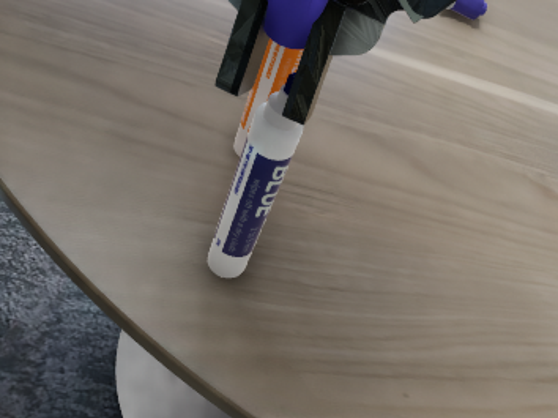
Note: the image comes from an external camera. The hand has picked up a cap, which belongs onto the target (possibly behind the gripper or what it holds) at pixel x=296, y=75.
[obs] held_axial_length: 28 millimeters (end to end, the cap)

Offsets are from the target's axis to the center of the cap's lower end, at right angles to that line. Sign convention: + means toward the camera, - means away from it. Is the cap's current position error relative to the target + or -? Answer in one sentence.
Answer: The error is -.

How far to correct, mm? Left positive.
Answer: -6.7 mm

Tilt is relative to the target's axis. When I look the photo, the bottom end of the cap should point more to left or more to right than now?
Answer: left

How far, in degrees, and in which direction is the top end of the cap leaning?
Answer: 4° to the left

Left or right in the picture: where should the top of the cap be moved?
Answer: Right
